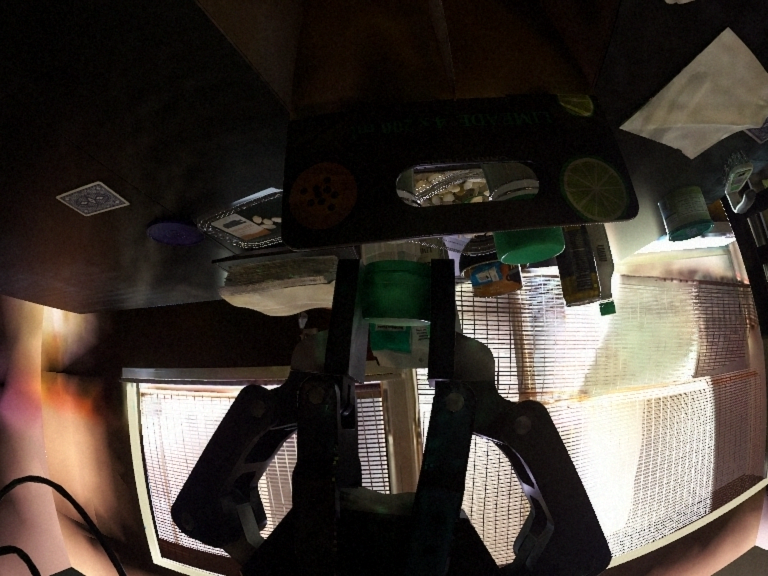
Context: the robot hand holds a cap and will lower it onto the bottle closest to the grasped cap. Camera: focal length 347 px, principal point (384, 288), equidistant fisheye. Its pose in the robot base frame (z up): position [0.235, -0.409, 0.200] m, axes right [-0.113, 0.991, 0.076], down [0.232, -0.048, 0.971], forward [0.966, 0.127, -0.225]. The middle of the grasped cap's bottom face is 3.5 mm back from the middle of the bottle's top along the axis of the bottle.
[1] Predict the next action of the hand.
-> Tilt the cap's rear end 7 degrees right, pivoting on its leading end. Move the cap 2.9 mm left and 1.8 mm toward the camera. Then slide it straight on.
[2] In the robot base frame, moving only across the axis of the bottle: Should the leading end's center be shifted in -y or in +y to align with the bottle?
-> -y
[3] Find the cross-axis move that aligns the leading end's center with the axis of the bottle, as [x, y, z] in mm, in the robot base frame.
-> [-1.3, -3.1, 0.0]
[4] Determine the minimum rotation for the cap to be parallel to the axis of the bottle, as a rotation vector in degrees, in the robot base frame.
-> [-7, -2, 0]
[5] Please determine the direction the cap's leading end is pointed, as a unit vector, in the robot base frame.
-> [-0.03, 0.13, -0.99]
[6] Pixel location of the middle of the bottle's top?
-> (390, 259)
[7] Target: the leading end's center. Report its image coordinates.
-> (399, 269)
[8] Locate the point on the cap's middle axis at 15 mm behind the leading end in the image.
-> (397, 312)
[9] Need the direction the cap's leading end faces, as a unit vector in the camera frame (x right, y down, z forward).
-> [0.05, -0.98, 0.21]
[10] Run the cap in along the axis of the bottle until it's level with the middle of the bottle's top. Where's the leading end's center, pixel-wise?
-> (398, 260)
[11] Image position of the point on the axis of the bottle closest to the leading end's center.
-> (391, 269)
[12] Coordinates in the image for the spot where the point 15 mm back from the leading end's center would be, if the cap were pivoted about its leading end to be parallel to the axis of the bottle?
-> (403, 312)
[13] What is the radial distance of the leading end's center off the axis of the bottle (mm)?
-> 3.4 mm
